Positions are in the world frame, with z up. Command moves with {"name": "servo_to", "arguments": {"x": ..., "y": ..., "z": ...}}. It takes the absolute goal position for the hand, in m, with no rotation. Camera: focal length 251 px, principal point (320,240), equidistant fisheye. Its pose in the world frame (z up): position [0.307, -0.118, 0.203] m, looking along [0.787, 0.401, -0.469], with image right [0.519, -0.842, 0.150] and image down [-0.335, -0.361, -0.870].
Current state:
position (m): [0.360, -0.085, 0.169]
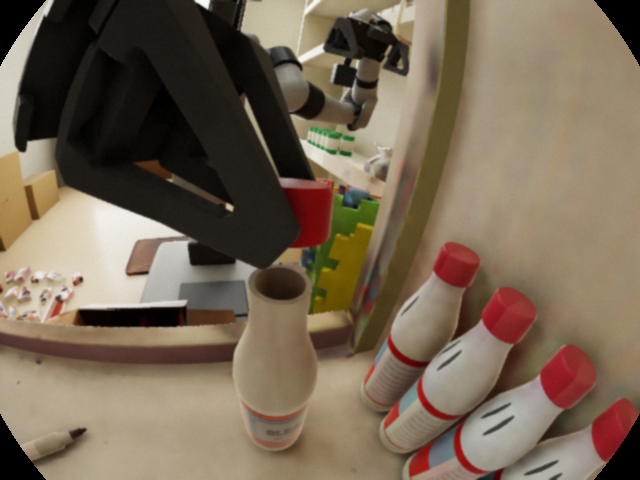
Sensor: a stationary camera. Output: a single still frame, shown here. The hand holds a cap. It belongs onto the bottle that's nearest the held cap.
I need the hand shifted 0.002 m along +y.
{"name": "servo_to", "arguments": {"x": 0.360, "y": -0.083, "z": 0.169}}

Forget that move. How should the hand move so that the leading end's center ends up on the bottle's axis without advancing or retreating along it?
{"name": "servo_to", "arguments": {"x": 0.360, "y": -0.085, "z": 0.169}}
